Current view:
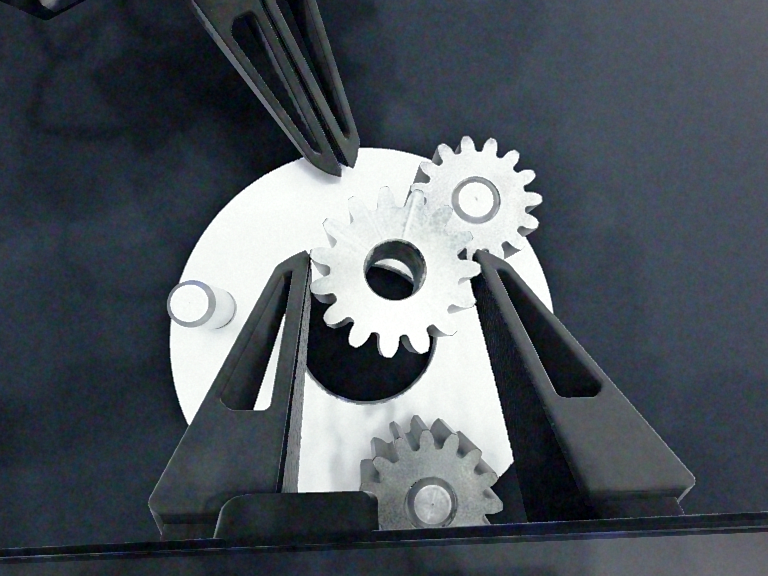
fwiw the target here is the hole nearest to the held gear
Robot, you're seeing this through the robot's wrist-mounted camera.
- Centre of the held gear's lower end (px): (389, 283)
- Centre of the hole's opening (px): (366, 332)
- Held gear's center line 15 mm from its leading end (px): (392, 276)
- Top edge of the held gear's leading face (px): (388, 215)
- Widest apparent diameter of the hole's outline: 142 px
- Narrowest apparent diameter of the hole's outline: 140 px
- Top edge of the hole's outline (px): (367, 262)
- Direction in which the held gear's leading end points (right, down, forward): [-0.05, 0.12, 0.99]
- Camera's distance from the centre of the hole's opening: 16.0 cm
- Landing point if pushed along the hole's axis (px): (384, 292)
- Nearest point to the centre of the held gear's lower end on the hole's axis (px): (367, 331)

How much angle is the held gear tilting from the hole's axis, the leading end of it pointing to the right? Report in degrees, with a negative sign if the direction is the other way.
0.3

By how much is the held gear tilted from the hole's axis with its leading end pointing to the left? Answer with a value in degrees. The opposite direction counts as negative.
-0.3

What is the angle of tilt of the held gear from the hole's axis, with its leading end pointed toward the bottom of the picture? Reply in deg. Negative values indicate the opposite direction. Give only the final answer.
0.6

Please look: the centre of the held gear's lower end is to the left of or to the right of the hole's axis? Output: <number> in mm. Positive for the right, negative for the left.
6

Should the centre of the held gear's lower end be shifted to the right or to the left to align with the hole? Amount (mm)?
6 mm left

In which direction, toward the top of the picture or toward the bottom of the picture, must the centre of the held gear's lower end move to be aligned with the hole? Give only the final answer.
Down
